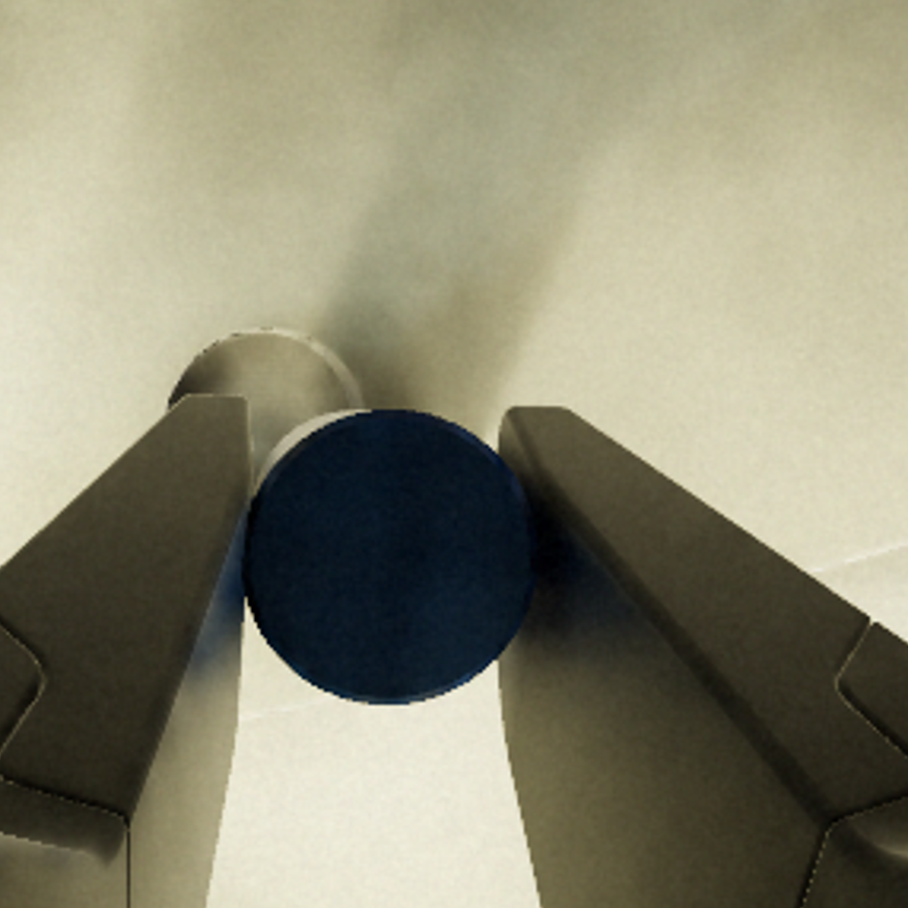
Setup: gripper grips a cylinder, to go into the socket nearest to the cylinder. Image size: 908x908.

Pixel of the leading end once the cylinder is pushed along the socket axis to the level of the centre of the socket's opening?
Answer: (347, 506)

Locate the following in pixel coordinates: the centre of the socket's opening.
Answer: (266, 430)

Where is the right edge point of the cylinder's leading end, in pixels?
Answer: (449, 508)

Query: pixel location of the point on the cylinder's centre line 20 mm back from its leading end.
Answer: (363, 525)

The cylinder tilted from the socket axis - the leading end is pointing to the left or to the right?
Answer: Right

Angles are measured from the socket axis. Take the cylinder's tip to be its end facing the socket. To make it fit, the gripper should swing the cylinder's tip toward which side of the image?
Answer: Left

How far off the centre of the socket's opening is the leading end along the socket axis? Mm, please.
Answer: Unclear when looking along the axis: roughly 0 to 16 mm. A side view would help.

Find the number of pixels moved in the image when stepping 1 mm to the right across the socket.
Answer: 12.0

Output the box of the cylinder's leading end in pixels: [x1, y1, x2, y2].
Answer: [253, 411, 449, 607]

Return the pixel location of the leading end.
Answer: (351, 509)

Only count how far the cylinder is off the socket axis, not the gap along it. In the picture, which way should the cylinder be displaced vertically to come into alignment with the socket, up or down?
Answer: Up

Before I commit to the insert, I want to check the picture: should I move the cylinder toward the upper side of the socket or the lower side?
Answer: Move it toward the upper side in the picture.

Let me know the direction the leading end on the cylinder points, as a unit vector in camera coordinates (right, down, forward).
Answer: [0.07, 0.09, 0.99]

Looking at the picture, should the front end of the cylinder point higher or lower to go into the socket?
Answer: higher

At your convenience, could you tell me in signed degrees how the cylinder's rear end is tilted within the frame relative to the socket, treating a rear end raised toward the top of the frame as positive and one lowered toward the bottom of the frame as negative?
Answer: +2°
